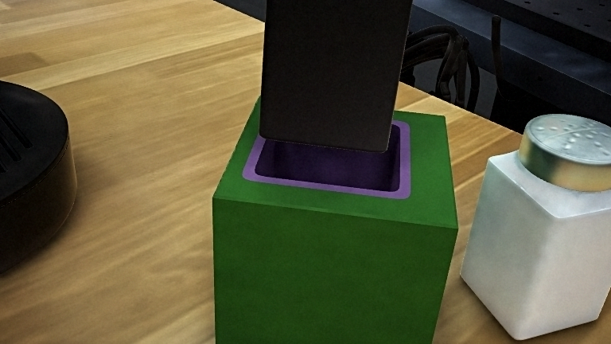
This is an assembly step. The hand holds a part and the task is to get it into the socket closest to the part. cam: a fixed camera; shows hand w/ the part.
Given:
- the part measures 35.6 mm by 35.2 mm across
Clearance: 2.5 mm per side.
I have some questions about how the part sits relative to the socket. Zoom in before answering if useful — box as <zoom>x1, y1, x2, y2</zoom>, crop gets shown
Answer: <zoom>190, 0, 520, 330</zoom>
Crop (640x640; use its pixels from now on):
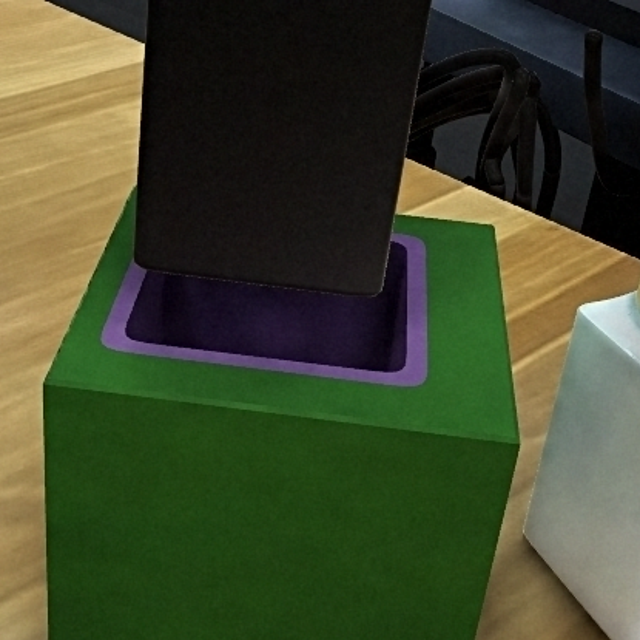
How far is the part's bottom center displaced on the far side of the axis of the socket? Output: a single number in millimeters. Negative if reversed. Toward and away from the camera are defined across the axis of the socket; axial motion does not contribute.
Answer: 1
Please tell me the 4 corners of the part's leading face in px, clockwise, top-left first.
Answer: (163, 179), (379, 205), (382, 306), (128, 274)
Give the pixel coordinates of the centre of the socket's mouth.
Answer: (275, 287)
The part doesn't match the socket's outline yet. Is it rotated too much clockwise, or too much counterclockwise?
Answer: It's rotated too much counterclockwise.
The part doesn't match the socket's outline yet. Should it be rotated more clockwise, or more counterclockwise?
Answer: It should be rotated more clockwise.
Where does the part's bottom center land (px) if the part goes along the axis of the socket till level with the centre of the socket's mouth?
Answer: (259, 282)
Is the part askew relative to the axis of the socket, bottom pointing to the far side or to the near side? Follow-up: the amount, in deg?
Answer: near side, 3°
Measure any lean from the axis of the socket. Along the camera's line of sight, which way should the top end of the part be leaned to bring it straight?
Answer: Toward the camera
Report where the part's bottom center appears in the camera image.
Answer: (263, 237)
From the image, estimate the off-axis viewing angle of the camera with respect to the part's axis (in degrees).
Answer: 65°
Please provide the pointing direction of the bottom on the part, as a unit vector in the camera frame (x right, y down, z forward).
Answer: [-0.09, 0.86, 0.49]
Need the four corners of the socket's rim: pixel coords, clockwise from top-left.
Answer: (168, 215), (407, 242), (406, 375), (120, 339)
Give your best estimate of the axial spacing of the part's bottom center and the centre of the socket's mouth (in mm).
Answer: 8 mm
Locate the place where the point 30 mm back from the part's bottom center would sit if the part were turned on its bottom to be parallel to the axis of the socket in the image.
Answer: (280, 45)
